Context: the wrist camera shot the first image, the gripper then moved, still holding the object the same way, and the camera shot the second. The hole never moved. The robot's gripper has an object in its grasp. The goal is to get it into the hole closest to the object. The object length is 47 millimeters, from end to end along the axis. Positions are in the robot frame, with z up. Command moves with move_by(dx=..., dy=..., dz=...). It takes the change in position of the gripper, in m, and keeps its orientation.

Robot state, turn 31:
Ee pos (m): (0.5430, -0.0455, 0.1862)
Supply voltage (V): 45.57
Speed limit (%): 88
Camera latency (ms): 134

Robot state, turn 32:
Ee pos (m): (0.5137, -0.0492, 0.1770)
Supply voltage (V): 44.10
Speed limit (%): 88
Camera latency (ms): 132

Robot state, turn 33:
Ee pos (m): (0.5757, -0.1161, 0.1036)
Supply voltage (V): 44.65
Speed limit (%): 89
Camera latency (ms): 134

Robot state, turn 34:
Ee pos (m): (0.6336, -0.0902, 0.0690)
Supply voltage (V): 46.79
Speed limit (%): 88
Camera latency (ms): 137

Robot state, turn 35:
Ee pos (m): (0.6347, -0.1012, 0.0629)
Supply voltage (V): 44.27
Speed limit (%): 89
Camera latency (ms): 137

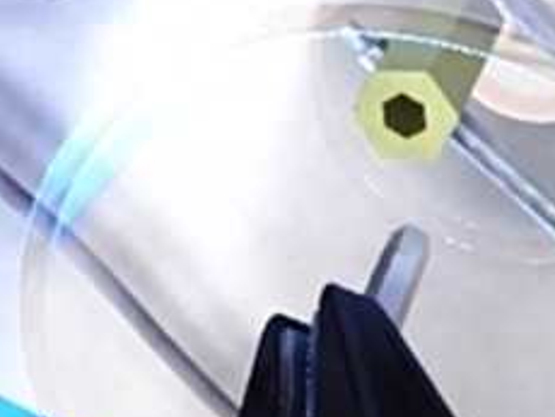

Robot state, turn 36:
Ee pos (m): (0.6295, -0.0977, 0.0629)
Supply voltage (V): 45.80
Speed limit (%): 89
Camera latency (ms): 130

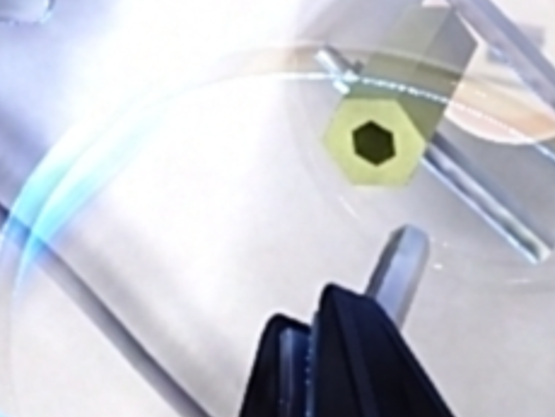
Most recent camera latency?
130 ms
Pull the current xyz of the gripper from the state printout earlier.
(0.6295, -0.0977, 0.0629)
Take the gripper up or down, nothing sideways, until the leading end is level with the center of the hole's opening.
move_by(dx=0.0000, dy=0.0000, dz=-0.0108)
